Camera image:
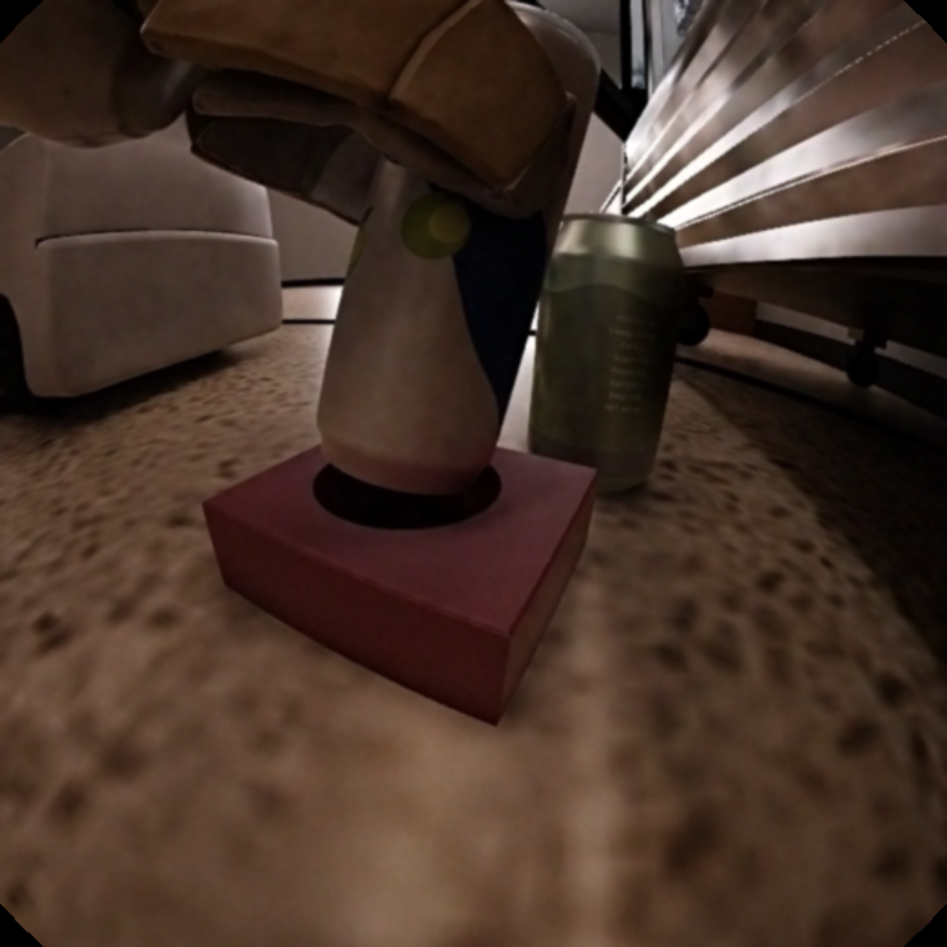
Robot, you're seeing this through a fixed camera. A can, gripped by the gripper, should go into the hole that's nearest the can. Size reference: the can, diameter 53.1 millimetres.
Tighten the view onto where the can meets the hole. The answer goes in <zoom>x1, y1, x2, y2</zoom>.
<zoom>170, 30, 710, 570</zoom>
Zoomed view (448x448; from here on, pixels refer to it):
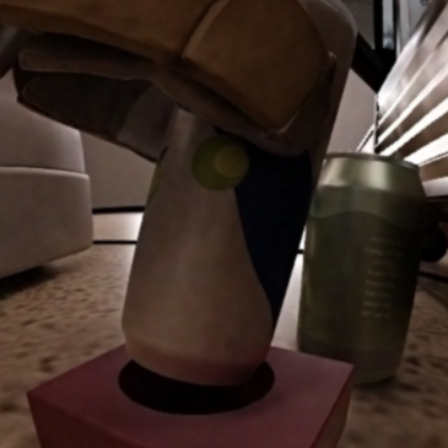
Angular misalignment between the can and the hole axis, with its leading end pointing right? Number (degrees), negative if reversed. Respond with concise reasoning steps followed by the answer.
Leading end at (189,358)
50 mm back along its center line: (223,220)
If it were straight, that would be at (190,216)
The difference has a component of 34.3 px right
At about 3.05 px/mm, that's 34.3 / 3.05 = 11.2 mm
Its top leans asin(11.2 / 50) = 13° that way, so its leading end points left
Final answer: -13
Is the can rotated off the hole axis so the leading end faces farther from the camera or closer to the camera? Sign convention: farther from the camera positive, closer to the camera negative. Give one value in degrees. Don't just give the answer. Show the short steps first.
If it were straight, the can would be seen about 66° from end-on
It's seen about 71° from end-on
Its top leans 71 - 66 = 5° farther from the camera, so its leading end points closer to the camera
Final answer: -5
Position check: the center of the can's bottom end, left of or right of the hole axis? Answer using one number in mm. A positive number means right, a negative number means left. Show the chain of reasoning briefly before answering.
Leading end at (189,358), hole at (196,372)
Gap along the axis ≈ 5.4 mm
Pushed straight in, it lands at (190,371)
Its miss has a component of 6.3 px left
Scale that way ≈ 2.72 px/mm
Offset = 6.3 / 2.72 = 2.3 mm
Final answer: -2.3
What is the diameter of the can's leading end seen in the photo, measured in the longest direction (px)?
131 px
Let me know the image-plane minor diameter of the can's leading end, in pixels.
44 px
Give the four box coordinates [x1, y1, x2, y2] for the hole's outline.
[118, 343, 274, 414]
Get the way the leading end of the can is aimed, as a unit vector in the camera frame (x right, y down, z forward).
[-0.26, 0.91, 0.31]
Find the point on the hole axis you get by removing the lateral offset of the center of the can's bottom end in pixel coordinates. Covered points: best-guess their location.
(196,358)
